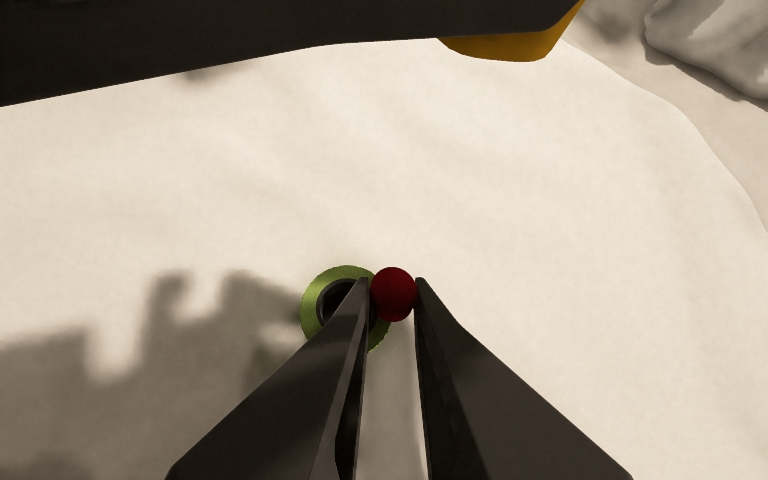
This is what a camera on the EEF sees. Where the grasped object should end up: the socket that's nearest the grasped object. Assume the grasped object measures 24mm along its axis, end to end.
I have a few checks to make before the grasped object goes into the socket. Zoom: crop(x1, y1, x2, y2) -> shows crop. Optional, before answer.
crop(290, 170, 500, 380)
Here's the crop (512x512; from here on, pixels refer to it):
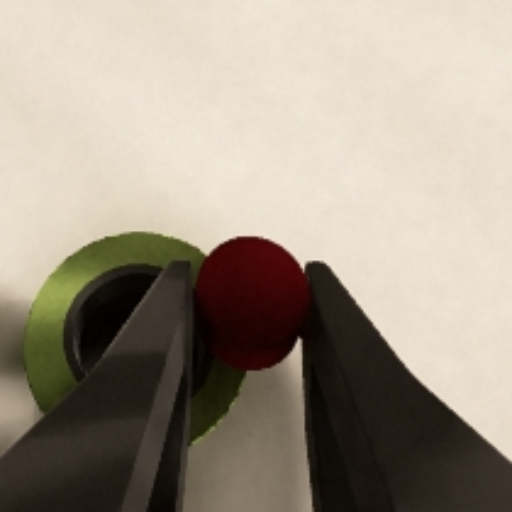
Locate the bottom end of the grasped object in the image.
(247, 313)
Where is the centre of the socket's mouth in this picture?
(139, 339)
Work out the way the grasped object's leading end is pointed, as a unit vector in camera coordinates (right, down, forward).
[-0.08, 0.30, 0.95]
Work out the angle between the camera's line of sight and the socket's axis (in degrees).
9 degrees
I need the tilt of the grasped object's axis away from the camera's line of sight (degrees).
9 degrees
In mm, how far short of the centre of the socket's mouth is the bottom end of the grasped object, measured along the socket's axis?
Unclear from nearly end-on: probably 0 to 6 mm. A side view would settle it.
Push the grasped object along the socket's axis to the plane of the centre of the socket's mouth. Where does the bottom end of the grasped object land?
(244, 317)
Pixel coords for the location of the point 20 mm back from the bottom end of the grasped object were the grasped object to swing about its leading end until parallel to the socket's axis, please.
(269, 285)
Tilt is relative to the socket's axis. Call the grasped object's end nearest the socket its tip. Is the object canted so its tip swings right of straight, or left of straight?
Right
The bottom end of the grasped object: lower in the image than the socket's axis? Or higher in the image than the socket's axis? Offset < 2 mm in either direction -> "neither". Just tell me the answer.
Higher
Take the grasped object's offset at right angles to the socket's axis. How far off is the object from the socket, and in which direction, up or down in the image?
3.8 mm up
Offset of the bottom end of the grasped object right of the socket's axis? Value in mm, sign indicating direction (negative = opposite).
17.1
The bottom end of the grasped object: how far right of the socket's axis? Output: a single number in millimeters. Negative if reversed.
17.1
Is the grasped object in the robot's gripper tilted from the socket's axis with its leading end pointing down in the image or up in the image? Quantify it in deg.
Up, 4 degrees
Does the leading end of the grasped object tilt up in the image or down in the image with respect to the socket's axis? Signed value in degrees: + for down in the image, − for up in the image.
-4
